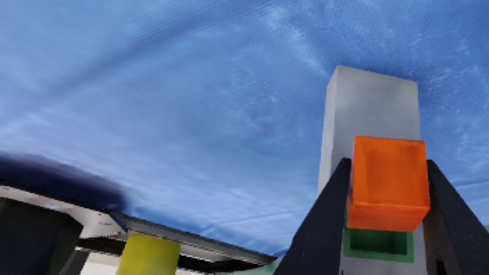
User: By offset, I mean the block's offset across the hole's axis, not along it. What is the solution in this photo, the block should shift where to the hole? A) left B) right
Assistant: B
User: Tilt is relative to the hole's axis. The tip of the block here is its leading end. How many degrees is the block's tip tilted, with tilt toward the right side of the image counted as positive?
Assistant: 13°
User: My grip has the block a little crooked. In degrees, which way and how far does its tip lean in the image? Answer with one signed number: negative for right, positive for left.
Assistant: -13°
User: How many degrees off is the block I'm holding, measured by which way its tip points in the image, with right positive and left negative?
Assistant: 13°
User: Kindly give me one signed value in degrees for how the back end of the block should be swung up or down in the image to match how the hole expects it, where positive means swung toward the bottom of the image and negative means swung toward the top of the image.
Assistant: +4°
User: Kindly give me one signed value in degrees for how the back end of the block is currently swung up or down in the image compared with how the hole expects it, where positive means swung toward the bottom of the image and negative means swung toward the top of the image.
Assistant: -4°
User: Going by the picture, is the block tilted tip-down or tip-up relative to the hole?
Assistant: tip-down
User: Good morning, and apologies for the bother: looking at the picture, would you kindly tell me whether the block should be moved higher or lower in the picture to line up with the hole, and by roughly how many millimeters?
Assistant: Lower, by 1.0 mm
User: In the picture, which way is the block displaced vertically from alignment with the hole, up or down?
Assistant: Up
